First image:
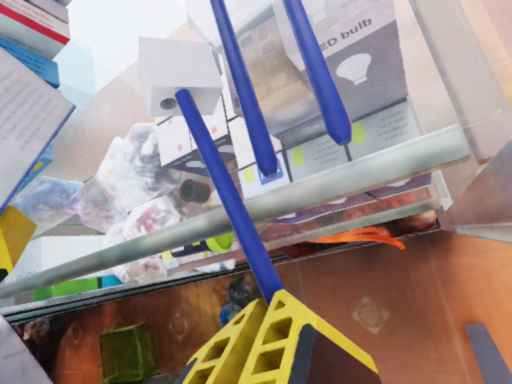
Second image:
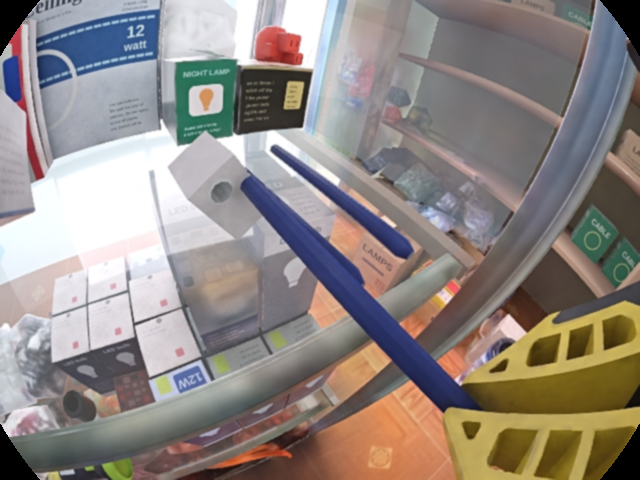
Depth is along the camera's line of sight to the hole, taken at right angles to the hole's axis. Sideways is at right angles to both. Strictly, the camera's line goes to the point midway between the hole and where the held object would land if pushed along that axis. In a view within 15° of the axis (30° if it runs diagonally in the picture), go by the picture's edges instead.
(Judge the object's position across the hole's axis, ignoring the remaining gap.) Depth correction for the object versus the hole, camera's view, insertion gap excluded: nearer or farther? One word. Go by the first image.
farther

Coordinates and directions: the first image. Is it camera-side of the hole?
Yes.

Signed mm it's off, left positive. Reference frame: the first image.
-7.8 mm

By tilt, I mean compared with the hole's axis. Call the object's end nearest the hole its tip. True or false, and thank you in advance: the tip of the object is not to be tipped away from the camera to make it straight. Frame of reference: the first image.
False

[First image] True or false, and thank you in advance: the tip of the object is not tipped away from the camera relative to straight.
True

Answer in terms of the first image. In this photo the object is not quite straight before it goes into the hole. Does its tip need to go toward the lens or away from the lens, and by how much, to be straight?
Away from the lens, 6.2°

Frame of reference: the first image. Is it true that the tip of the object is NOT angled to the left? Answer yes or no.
no
